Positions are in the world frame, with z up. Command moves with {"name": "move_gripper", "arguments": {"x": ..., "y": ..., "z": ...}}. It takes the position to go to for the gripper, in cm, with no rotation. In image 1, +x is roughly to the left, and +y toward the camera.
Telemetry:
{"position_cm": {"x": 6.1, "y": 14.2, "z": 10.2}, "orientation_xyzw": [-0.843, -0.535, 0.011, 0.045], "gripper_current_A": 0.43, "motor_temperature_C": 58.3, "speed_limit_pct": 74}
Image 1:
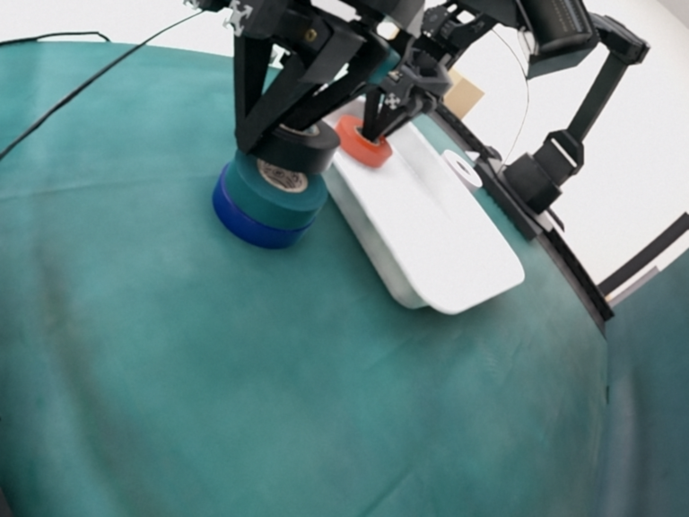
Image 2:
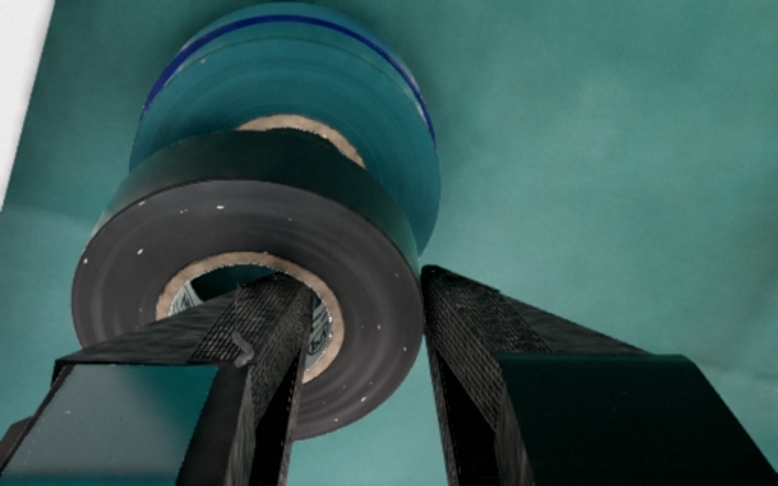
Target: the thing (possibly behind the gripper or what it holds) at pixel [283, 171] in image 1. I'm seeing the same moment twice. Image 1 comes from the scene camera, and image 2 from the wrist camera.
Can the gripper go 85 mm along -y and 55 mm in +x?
{"name": "move_gripper", "arguments": {"x": 11.6, "y": 5.7, "z": 10.2}}
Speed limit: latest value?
74%
